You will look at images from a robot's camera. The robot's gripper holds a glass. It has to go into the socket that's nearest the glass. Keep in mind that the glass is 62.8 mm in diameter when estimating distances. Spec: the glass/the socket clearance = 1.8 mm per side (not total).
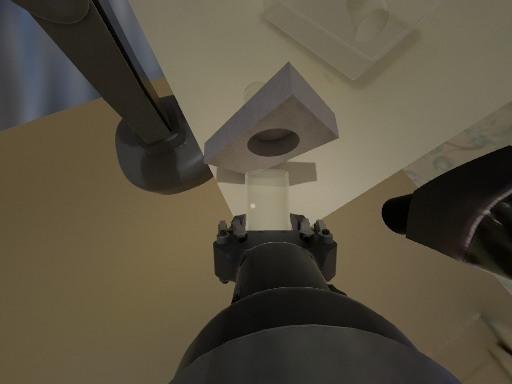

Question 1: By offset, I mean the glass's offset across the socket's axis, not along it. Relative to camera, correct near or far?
Near

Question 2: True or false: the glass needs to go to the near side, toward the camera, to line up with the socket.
True

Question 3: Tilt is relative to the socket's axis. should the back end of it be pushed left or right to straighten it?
right

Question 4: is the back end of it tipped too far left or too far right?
left

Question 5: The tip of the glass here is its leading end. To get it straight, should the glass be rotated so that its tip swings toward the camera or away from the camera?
Away from the camera

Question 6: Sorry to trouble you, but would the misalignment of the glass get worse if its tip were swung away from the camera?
No
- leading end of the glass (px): x=266, y=174
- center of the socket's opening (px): x=273, y=144
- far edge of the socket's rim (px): x=273, y=156
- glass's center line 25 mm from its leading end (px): x=266, y=190
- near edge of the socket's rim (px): x=272, y=128
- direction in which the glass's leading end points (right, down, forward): [-0.02, -0.99, 0.11]
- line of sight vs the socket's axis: 59.8 degrees
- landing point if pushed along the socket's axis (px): x=265, y=157
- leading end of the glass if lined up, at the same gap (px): x=274, y=163
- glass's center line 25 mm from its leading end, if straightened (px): x=267, y=190
